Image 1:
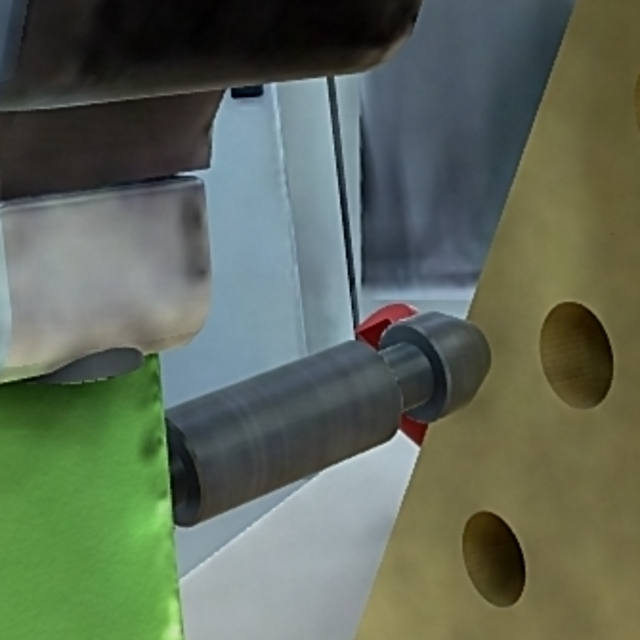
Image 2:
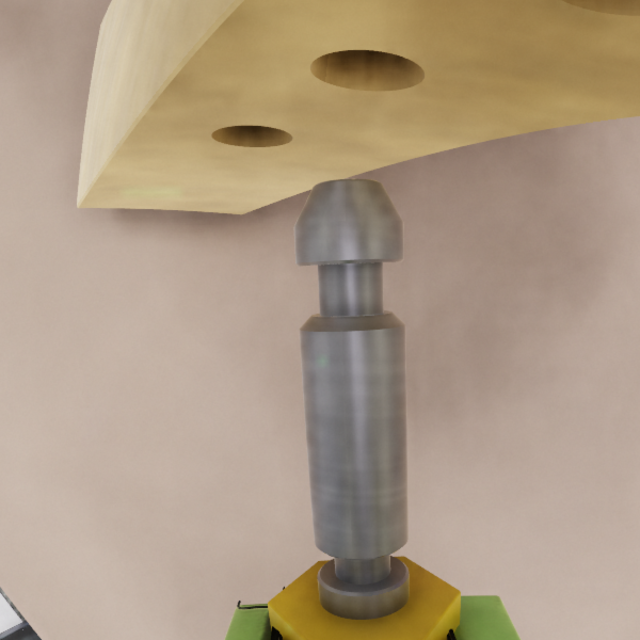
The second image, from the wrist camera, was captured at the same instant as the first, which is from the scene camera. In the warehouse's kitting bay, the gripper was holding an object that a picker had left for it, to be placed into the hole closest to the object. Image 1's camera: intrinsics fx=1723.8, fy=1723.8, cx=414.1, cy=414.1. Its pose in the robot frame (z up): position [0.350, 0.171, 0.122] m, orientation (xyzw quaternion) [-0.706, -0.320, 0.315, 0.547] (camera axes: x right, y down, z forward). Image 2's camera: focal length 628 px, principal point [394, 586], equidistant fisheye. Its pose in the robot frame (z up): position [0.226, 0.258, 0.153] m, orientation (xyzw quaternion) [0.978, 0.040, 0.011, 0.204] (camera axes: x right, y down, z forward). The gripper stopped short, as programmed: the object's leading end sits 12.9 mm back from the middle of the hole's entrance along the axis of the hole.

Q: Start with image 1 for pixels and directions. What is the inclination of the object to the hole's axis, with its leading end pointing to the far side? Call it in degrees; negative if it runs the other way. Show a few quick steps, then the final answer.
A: If it were straight, the object would be seen about 53° from end-on
It's seen about 49° from end-on
Its tail end leans 53 - 49 = 4° to the near side, so its leading end points to the far side
=> 4

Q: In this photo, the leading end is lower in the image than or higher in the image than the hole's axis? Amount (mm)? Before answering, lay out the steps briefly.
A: Leading end at [469, 350], hole at [575, 355]
Gap along the axis ≈ 12.9 mm
Pushed straight in, it lands at [569, 327]
Its miss has a component of 29.0 px toward the top of the picture
Scale that way ≈ 9.95 px/mm
Offset = 29.0 / 9.95 = 2.9 mm
=> higher, 2.9 mm

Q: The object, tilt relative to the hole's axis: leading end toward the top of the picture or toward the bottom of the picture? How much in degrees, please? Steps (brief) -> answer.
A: Leading end at [469, 350]
30 mm back along its center line: [224, 448]
If it were straight, that would be at [198, 410]
The difference has a component of 42.9 px toward the bottom of the picture
At about 11.66 px/mm, that's 42.9 / 11.66 = 3.7 mm
Its tail end leans asin(3.7 / 30) = 7° that way, so its leading end points toward the top of the picture
=> up, 7°
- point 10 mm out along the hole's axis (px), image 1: [499, 374]
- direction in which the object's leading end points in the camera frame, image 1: [0.72, -0.30, 0.63]
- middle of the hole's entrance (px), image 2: [367, 72]
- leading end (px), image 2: [347, 182]
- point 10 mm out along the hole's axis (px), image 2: [358, 161]
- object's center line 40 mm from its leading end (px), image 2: [363, 571]
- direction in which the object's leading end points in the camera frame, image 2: [-0.02, -0.87, -0.49]
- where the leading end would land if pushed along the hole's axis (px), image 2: [360, 60]

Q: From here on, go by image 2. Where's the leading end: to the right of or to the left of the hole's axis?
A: left

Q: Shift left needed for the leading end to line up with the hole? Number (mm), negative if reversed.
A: -0.8
